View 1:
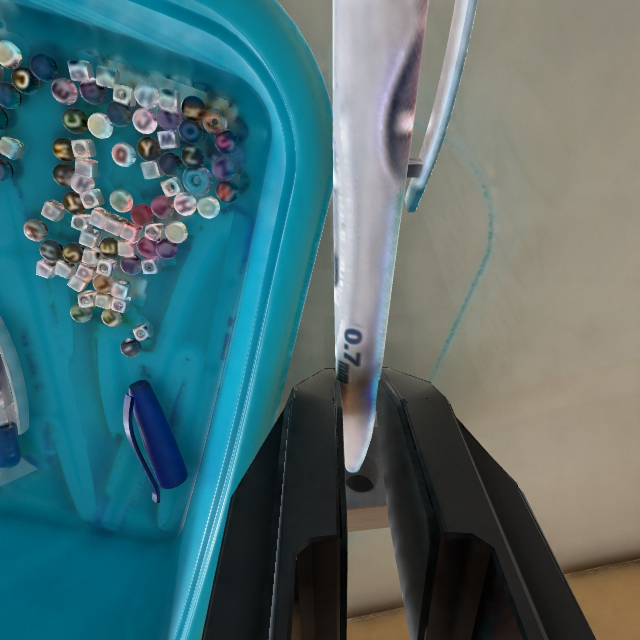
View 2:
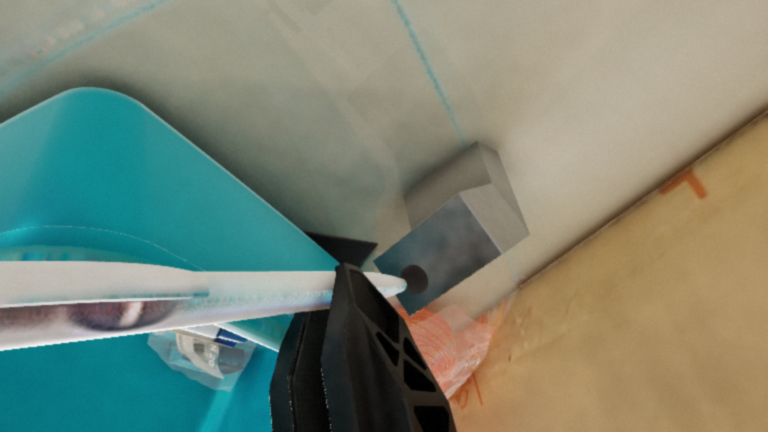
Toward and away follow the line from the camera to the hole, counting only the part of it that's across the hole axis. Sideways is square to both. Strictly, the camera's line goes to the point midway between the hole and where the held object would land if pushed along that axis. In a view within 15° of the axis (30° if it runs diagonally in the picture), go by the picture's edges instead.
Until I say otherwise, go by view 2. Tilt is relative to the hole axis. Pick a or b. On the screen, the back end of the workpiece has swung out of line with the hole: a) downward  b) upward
b

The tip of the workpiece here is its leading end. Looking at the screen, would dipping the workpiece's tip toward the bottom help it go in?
No

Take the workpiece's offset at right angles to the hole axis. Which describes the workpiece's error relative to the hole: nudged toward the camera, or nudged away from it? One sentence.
It's nudged away from the camera.

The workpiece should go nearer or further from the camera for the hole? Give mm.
Nearer, 2.3 mm.
